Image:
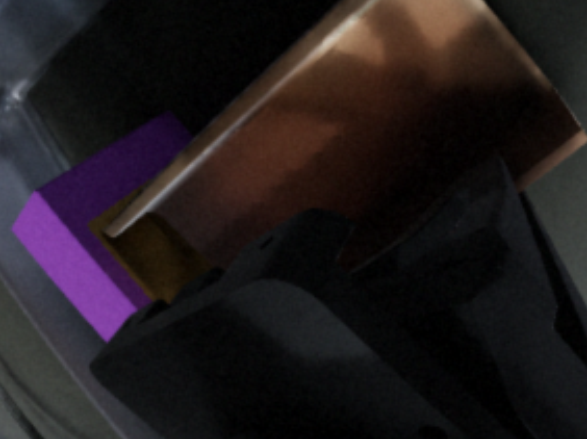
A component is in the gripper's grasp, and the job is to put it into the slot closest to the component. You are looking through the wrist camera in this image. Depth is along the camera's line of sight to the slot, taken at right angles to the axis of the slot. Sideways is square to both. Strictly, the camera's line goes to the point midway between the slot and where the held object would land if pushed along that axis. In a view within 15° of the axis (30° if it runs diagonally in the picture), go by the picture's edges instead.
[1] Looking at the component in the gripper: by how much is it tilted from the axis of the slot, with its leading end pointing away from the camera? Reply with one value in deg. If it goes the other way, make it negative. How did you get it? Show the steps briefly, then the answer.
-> If it were straight, the component would be seen about 39° from end-on
It's seen about 52° from end-on
Its back end leans 52 - 39 = 13° further from the camera, so its leading end points nearer to the camera
=> -13
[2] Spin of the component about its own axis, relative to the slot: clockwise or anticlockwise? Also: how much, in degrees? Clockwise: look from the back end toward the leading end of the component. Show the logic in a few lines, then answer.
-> Across its leading end, its midline runs from [124, 207] to [264, 340]
Matched to the slot, that would run from [131, 202] to [260, 348]
So it's rolled about 8° anticlockwise
=> 8° anticlockwise
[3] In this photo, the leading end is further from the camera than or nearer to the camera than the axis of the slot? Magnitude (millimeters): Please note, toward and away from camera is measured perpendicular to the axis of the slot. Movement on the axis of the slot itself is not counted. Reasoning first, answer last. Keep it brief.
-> Leading end at [195, 276], slot at [190, 281]
Gap along the axis ≈ 10.1 mm
Pushed straight in, it lands at [181, 287]
Its miss has a component of 11.5 px nearer to the camera
Scale that way ≈ 2.2 px/mm
Offset = 11.5 / 2.2 = 5.2 mm
=> 5.2 mm nearer
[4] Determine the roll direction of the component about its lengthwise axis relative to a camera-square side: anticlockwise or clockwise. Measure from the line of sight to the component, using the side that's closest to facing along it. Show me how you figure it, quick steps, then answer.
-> Across its leading end, its midline runs from [124, 207] to [264, 340]
Square to the camera, that would run from [135, 199] to [257, 352]
So it's rolled about 13° anticlockwise
=> anticlockwise
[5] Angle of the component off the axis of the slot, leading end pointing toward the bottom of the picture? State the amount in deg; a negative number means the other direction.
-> 0
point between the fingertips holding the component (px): [490, 177]
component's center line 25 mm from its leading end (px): [243, 238]
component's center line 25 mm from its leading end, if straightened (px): [235, 246]
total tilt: 12°
